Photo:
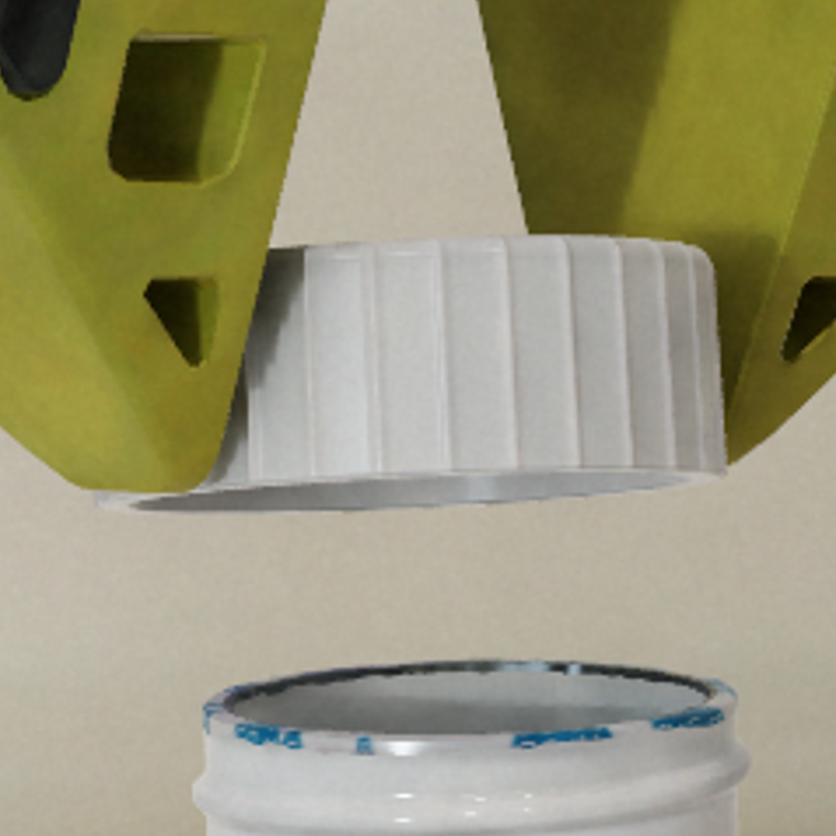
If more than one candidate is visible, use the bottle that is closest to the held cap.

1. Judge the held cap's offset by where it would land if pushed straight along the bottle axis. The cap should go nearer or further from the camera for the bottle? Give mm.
Nearer, 5 mm.
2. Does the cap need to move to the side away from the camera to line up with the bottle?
No
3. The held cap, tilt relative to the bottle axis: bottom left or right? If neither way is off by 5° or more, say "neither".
neither
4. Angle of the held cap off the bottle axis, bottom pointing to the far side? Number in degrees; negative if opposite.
-10
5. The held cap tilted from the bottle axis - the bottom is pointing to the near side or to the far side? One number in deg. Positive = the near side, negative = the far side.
10
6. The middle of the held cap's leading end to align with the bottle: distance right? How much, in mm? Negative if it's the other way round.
4
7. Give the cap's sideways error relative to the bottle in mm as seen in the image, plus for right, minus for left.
-4 mm
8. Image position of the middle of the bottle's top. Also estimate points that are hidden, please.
x=469, y=696
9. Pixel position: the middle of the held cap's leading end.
x=409, y=493
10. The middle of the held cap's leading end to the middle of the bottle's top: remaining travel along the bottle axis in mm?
13 mm
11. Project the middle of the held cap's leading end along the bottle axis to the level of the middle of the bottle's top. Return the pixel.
x=414, y=686
